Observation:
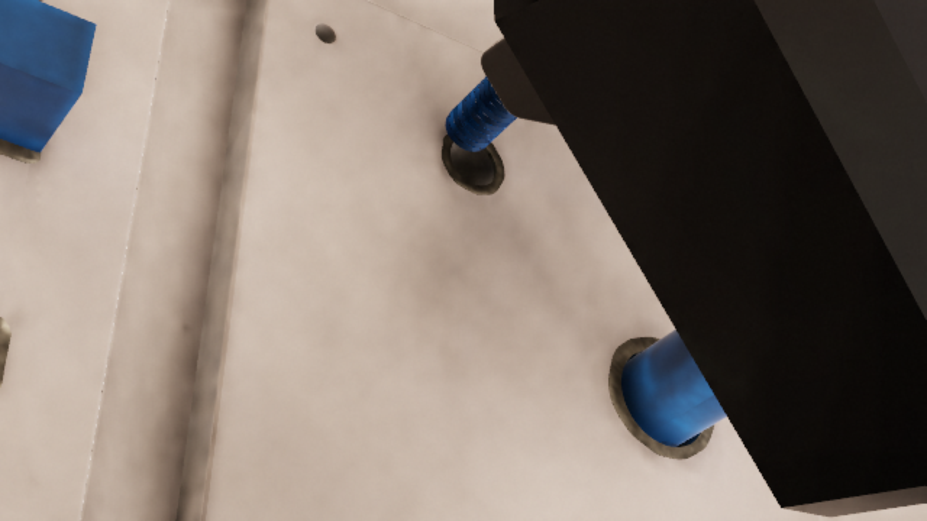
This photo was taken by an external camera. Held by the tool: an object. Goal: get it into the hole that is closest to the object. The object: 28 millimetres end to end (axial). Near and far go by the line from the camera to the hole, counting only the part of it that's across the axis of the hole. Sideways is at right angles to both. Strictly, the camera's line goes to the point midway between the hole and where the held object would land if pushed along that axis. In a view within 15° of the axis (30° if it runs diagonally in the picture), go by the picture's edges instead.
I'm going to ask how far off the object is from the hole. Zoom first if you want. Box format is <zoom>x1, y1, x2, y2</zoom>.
<zoom>420, 50, 580, 210</zoom>
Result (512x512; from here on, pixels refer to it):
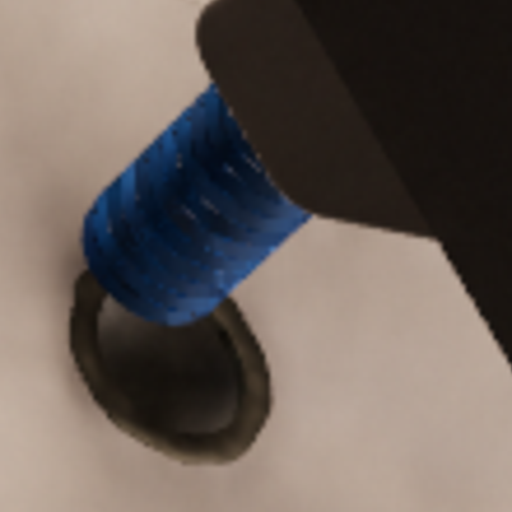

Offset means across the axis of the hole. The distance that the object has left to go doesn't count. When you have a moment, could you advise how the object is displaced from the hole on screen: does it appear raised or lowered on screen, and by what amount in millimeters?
Raised, 4 mm

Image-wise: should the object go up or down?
Down
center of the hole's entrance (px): [171, 356]
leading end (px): [148, 258]
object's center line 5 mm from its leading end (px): [202, 206]
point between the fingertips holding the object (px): [333, 58]
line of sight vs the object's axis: 48°
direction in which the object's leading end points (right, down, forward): [-0.53, 0.46, 0.71]
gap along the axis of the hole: 2 mm
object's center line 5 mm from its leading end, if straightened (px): [202, 207]
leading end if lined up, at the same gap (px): [196, 334]
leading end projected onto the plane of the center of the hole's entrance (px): [124, 280]
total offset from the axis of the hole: 5 mm
